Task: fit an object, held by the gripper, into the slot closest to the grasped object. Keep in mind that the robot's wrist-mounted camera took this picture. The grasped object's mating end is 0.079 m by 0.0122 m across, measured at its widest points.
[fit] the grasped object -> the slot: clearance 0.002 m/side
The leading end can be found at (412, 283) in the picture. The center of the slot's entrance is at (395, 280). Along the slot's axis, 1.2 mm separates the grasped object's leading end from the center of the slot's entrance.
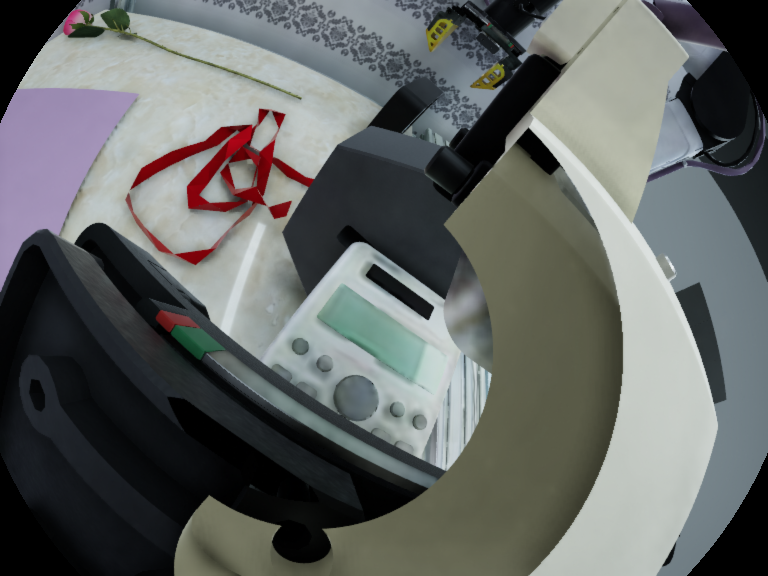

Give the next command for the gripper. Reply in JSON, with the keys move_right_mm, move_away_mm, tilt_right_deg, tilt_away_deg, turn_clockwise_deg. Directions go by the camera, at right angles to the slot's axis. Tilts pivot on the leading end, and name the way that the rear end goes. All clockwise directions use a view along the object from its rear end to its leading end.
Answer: {"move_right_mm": -9.6, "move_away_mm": 6.2, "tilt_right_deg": 1, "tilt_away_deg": 0, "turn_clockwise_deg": 11}
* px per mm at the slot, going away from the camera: 1.1
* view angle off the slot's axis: 49°
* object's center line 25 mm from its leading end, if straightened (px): (395, 316)
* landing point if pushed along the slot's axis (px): (413, 281)
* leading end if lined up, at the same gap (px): (394, 281)
